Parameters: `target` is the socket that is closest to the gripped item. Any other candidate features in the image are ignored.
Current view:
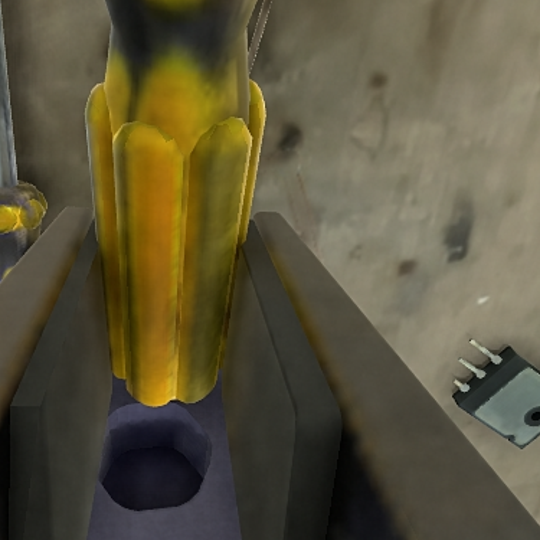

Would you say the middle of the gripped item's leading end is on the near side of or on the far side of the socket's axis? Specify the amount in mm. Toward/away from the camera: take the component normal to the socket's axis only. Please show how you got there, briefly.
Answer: Leading end at (167, 367), socket at (151, 452)
Gap along the axis ≈ 8.9 mm
Pushed straight in, it lands at (166, 397)
Its miss has a component of 55.3 px to the far side
Scale that way ≈ 5.3 px/mm
Offset = 55.3 / 5.3 = 10.4 mm
Answer: Far side, 10.4 mm

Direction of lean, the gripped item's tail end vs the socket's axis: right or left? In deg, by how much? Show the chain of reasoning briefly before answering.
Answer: Leading end at (167, 367)
50 mm back along its center line: (177, 80)
If it were straight, that would be at (172, 79)
The difference has a component of 4.5 px right
At about 10.03 px/mm, that's 4.5 / 10.03 = 0.4 mm
Its tail end leans asin(0.4 / 50) = 0° that way
Answer: 0°
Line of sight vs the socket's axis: 27°
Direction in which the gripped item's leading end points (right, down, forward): [-0.04, 0.64, 0.77]
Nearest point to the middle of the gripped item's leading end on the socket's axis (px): (151, 424)
